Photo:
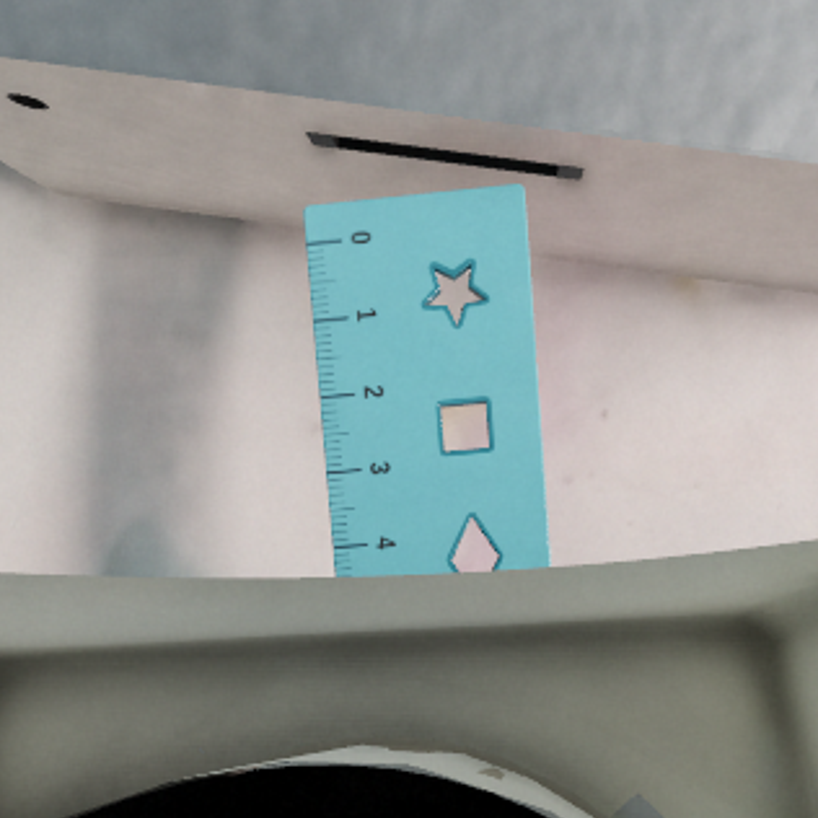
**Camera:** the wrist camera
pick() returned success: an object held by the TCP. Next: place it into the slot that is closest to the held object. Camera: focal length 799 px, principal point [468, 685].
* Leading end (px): [413, 196]
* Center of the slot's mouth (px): [445, 156]
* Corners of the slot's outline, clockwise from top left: [330, 136], [559, 165], [556, 176], [336, 147]
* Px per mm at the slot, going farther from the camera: 2.4
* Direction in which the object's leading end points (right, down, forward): [-0.08, -1.00, -0.06]
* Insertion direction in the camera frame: [0.12, -0.95, -0.28]
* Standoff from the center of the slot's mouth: 8.4 mm
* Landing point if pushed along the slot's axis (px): [419, 124]
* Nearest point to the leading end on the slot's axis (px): [439, 221]
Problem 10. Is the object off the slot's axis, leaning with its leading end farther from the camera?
Yes
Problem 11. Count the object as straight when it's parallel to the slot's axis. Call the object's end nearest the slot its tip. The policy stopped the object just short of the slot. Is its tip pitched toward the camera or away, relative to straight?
Its tip is pitched away from the camera.
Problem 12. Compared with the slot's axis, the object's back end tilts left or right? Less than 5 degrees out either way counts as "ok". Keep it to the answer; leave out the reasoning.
Right
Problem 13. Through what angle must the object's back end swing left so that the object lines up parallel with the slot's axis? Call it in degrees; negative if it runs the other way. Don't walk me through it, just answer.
10
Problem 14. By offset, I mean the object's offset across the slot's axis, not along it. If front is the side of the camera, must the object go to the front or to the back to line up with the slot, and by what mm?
To the back, 10.3 mm.
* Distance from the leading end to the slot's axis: 11.0 mm
